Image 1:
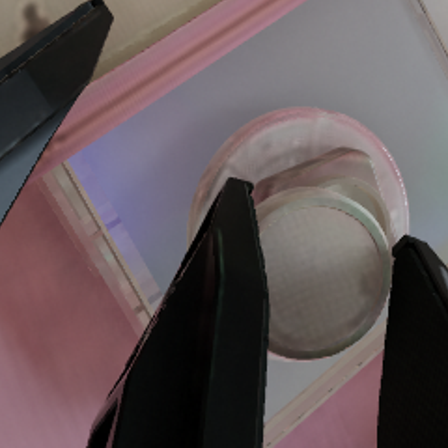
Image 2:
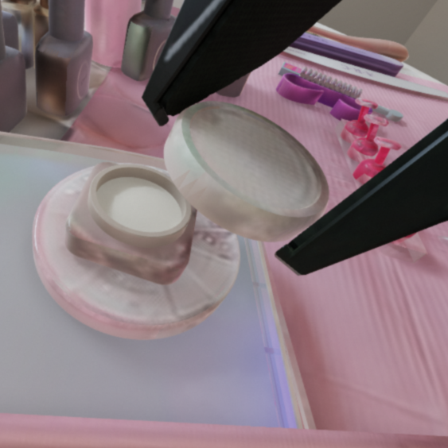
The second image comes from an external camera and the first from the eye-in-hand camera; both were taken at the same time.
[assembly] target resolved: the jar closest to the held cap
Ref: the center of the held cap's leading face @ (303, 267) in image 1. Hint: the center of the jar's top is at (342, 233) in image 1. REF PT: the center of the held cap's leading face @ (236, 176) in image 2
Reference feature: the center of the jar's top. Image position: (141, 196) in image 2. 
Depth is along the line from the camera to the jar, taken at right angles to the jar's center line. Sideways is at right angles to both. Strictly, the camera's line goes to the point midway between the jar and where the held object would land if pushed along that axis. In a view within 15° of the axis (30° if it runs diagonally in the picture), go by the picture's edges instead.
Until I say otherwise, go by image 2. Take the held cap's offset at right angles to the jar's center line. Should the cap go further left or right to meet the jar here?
left
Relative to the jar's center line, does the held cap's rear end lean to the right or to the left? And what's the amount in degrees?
Right, 8 degrees
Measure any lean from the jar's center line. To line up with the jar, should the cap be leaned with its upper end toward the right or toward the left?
Its upper end should be leaned toward the left.
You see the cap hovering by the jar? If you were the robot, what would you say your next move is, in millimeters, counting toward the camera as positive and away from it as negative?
-3.4 mm
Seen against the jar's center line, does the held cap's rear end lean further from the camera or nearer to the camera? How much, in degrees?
Nearer, 1 degree
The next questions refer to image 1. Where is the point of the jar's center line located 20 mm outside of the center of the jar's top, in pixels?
(391, 256)
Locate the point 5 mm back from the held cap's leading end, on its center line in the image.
(312, 275)
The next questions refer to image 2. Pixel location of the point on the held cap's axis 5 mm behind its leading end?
(251, 158)
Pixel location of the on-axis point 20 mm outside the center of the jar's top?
(160, 127)
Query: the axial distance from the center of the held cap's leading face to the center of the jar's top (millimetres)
17.6 mm
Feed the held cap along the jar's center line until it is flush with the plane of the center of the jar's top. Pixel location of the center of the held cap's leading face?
(205, 233)
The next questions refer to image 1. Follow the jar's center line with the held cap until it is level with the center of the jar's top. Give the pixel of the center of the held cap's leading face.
(267, 244)
